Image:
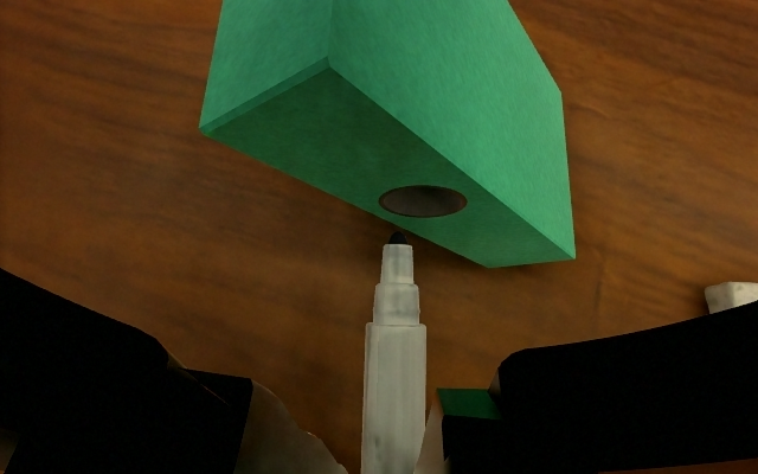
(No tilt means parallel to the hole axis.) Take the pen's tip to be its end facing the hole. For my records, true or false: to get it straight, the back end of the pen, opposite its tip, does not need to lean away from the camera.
True

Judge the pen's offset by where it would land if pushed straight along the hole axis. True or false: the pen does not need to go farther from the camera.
True

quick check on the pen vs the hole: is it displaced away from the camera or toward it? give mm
away from the camera, 3.3 mm

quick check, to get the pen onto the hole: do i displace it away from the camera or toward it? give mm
toward the camera, 3.3 mm

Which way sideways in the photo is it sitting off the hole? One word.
left

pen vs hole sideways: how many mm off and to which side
3.8 mm, left
